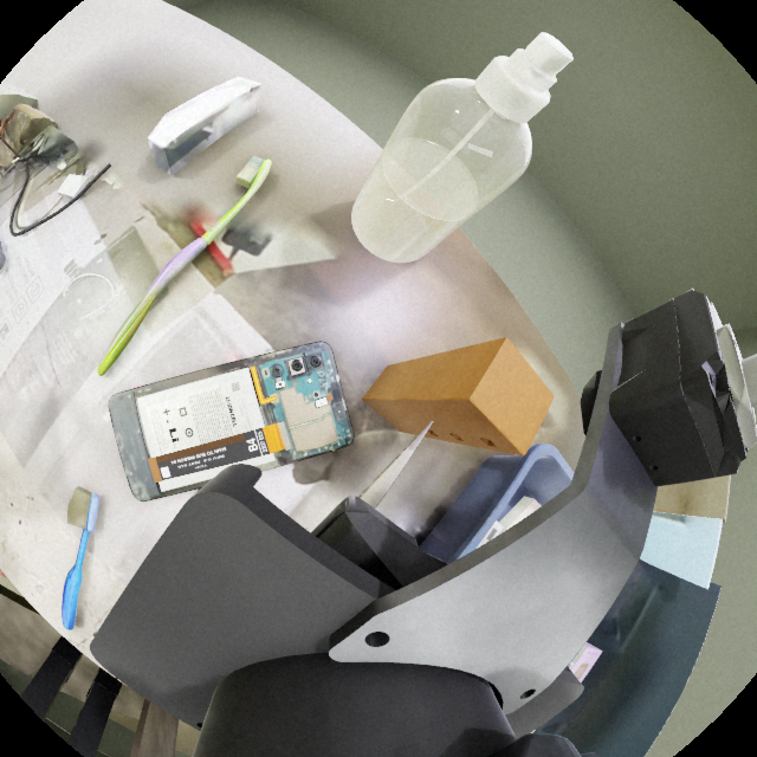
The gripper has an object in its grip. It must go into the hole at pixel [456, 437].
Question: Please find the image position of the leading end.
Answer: (432, 421)

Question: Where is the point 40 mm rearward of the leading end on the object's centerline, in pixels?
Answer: (379, 487)

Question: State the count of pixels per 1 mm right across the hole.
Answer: 2.0

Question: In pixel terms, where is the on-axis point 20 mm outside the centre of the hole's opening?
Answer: (434, 470)

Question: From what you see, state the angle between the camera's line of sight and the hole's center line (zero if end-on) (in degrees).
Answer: 75 degrees

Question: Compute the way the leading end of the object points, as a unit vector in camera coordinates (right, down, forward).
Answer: [0.63, -0.73, 0.26]

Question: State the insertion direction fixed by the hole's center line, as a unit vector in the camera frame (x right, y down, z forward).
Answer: [0.59, -0.76, 0.27]

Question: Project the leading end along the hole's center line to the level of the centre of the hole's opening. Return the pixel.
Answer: (435, 416)

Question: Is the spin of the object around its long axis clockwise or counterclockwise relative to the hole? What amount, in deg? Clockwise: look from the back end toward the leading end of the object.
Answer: Unclear from this view: probably between 8 degrees counterclockwise and 53 degrees counterclockwise. I'd look again from closer, or from another side.

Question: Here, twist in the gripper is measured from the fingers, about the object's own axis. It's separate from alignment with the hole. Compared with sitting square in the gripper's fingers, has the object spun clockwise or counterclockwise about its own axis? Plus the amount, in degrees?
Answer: Unclear from this view: somewhere between 22 degrees clockwise and 23 degrees counterclockwise. I'd look again from closer, or from another side.

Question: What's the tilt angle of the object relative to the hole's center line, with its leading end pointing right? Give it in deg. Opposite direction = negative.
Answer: 3

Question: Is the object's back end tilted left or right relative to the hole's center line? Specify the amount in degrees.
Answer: left, 3 degrees

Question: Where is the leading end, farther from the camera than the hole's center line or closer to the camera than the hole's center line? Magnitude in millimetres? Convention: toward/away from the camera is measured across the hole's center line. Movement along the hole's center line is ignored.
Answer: closer, 10.5 mm

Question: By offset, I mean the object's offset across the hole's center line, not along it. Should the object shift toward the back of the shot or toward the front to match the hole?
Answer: Toward the back

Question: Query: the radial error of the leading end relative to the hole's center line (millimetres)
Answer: 17.8 mm
